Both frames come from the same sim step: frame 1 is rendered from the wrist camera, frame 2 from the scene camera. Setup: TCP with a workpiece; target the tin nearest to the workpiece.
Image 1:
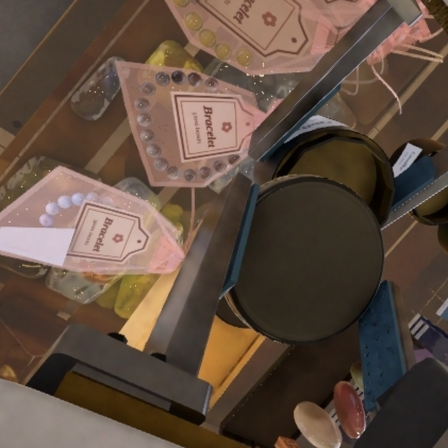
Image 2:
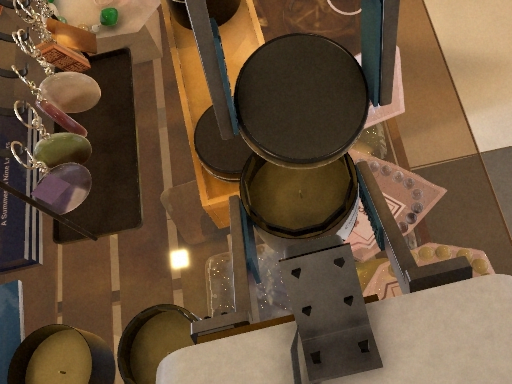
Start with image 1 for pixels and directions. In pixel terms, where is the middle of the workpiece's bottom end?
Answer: (303, 258)
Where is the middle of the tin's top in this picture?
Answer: (338, 199)
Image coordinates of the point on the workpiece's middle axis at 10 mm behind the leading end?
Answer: (312, 262)
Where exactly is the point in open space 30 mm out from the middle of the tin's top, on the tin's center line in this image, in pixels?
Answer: (363, 223)
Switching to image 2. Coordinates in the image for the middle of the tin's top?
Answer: (296, 179)
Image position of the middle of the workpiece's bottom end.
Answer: (300, 102)
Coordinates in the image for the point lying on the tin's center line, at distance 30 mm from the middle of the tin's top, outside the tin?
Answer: (289, 153)
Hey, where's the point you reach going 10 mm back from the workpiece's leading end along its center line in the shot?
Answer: (301, 96)
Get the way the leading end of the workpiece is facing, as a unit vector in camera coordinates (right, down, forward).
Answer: [0.02, 0.15, 0.99]
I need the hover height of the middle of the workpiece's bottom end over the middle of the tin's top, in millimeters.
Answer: 30 mm
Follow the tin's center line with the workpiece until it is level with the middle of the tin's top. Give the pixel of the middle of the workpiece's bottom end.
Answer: (306, 132)
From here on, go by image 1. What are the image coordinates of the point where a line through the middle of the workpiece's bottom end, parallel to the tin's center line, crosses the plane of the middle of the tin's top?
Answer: (285, 229)
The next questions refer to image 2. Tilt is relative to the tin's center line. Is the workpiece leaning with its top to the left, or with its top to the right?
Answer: Top to the right
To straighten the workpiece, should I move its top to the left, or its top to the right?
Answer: Top to the left
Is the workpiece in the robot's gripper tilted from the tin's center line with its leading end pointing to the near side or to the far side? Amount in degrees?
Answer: Far side, 16°
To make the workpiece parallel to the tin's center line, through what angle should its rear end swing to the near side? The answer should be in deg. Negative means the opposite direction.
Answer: -16
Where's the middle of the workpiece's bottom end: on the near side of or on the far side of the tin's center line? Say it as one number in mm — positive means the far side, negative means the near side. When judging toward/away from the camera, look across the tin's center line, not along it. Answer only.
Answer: 26
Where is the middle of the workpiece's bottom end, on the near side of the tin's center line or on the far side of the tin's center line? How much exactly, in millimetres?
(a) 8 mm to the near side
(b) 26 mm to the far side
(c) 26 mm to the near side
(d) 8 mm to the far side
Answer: b
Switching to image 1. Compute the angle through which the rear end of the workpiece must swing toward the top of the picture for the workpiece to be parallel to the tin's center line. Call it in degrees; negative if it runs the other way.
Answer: -16
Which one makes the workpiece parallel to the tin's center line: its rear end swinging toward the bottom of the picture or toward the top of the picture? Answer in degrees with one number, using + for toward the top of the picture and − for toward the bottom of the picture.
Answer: -16
